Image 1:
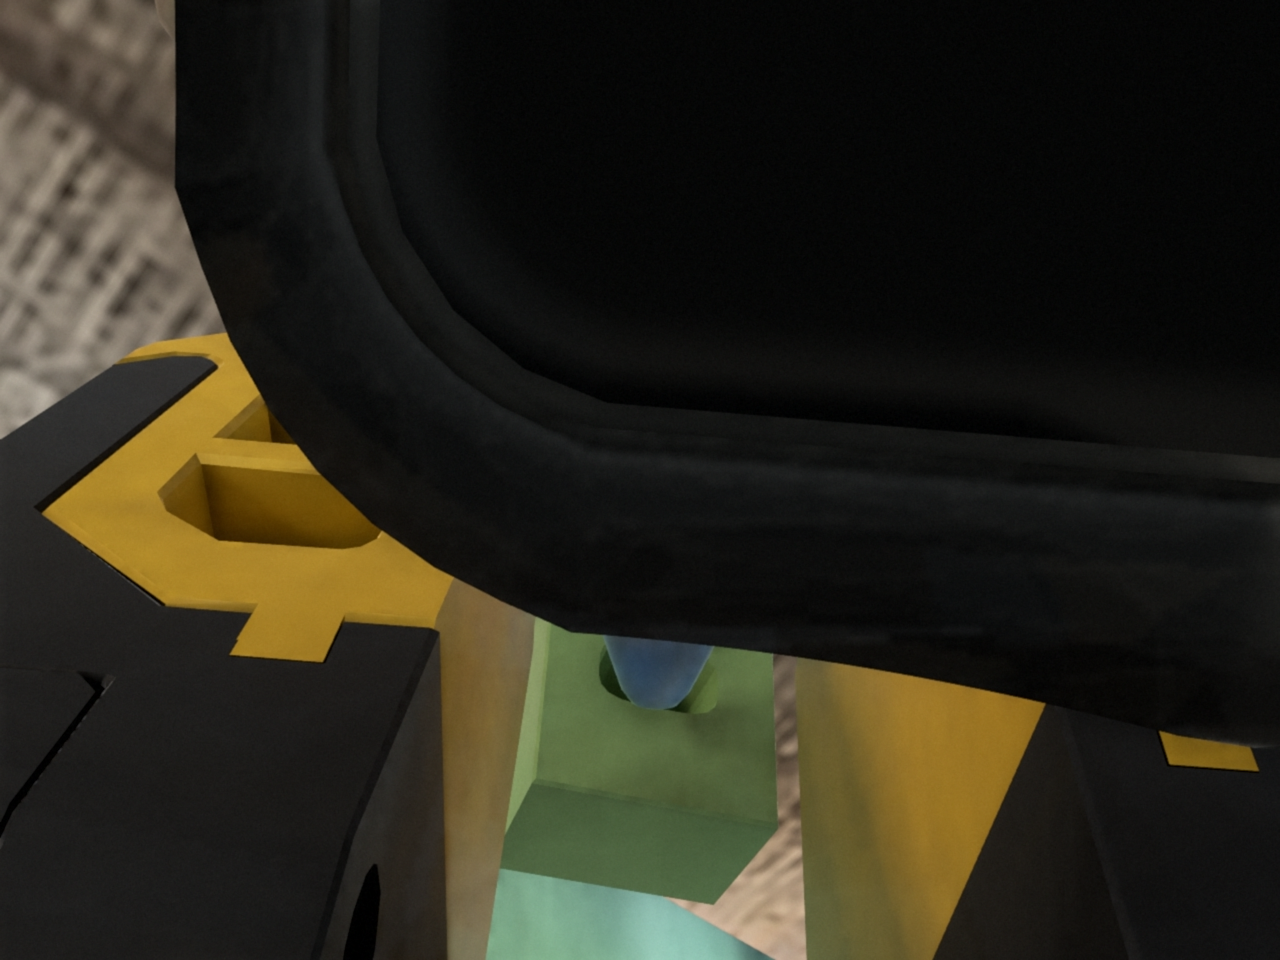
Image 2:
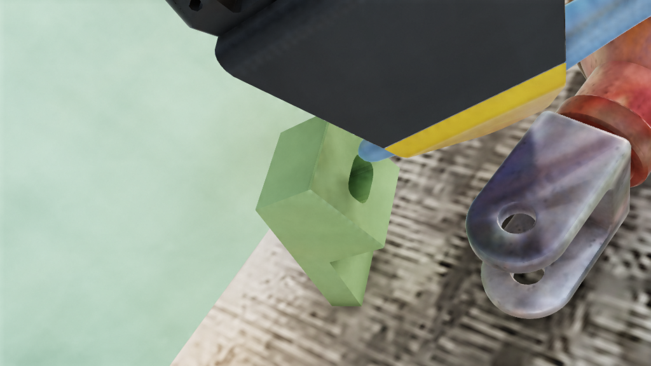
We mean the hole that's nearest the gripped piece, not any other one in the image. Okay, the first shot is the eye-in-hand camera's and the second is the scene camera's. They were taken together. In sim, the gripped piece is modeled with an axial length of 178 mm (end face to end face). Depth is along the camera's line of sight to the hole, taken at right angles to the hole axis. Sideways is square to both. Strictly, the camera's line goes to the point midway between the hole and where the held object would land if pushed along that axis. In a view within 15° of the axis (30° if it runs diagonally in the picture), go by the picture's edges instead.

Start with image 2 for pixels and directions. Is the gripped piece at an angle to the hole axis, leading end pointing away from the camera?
no

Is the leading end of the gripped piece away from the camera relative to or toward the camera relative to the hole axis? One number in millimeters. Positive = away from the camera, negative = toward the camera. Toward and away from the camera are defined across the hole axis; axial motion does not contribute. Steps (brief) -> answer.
Image 2: leading end at (359, 155), hole at (361, 178)
Image 1: leading end at (653, 699), hole at (659, 676)
Let g be the gap along the axis, d the offset away from image 2's camera, and s the offset downward in image 2
s ≈ -5.8 mm
In image 2 it looks 1.7 mm out along the axis: 0.78 g + 0.62 d + 0.01 s = 1.7
In image 1 it looks 0.8 mm across the axis (right is positive): -0.95 d + 0.32 s = 0.8
Solving: g = 4.5 mm, d = -2.8 mm
So: -2.8

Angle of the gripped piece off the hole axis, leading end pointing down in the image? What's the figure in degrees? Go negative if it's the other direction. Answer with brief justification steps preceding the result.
Leading end at (359, 155)
50 mm back along its center line: (533, 55)
If it were straight, that would be at (531, 88)
The difference has a component of 32.0 px up in the image
At about 4.52 px/mm, that's 32.0 / 4.52 = 7.1 mm
Its tail end leans asin(7.1 / 50) = 8° that way, so its leading end points down in the image
So: 8

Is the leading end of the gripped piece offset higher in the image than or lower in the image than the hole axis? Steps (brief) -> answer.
Leading end at (359, 155), hole at (361, 178)
Gap along the axis ≈ 4.5 mm
Pushed straight in, it lands at (347, 160)
Its miss has a component of 21.7 px up in the image
Scale that way ≈ 3.75 px/mm
Offset = 21.7 / 3.75 = 5.8 mm
So: higher

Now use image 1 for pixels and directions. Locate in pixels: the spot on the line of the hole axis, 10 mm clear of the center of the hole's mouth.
(688, 626)

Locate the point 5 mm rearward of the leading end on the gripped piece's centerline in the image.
(656, 671)

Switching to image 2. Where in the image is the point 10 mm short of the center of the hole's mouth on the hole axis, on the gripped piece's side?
(389, 168)

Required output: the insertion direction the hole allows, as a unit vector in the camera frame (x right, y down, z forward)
[-0.71, 0.26, 0.66]

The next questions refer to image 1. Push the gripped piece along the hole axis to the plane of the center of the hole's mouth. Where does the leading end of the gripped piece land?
(641, 721)
